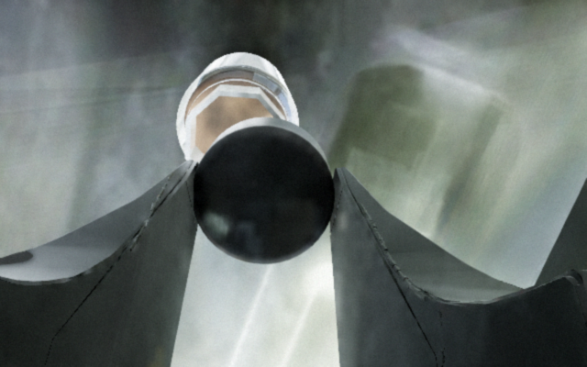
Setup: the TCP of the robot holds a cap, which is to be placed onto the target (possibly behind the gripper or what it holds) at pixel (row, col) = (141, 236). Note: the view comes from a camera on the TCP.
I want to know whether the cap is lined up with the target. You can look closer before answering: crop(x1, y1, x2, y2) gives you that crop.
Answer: crop(90, 40, 380, 330)
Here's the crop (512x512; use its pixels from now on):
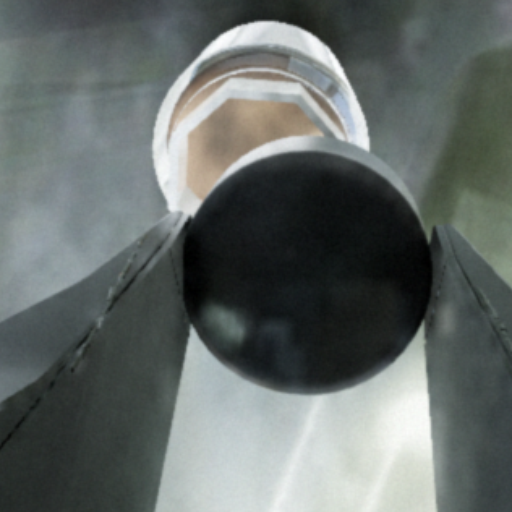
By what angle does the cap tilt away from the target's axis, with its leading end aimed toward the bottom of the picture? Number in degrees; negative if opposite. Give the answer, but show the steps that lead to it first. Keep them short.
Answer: Leading end at (310, 249)
10 mm back along its center line: (308, 264)
If it were straight, that would be at (312, 268)
The difference has a component of 4.3 px toward the top of the picture
At about 6.32 px/mm, that's 4.3 / 6.32 = 0.7 mm
Its rear end leans asin(0.7 / 10) = 4° that way, so its leading end points toward the bottom of the picture
Final answer: 4
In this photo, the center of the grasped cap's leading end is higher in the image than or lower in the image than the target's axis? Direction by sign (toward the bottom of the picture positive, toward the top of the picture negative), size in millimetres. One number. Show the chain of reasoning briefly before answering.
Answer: Leading end at (310, 249), target at (258, 178)
Gap along the axis ≈ 8.5 mm
Pushed straight on, it lands at (309, 235)
Its miss has a component of 57.2 px toward the bottom of the picture
Scale that way ≈ 5.81 px/mm
Offset = 57.2 / 5.81 = 9.8 mm
Final answer: 9.8
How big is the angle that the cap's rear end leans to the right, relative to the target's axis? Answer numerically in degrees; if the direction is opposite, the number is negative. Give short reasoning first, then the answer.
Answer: Leading end at (310, 249)
10 mm back along its center line: (308, 264)
If it were straight, that would be at (312, 268)
The difference has a component of 4.1 px to the left
At about 6.63 px/mm, that's 4.1 / 6.63 = 0.6 mm
Its rear end leans asin(0.6 / 10) = 3° that way, so its leading end points to the right
Final answer: -3
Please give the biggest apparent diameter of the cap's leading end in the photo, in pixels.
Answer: 229
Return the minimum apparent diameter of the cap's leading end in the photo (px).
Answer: 222
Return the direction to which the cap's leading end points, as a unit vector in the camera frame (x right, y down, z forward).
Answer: [-0.01, -0.22, 0.97]
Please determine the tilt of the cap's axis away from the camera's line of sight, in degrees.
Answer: 13
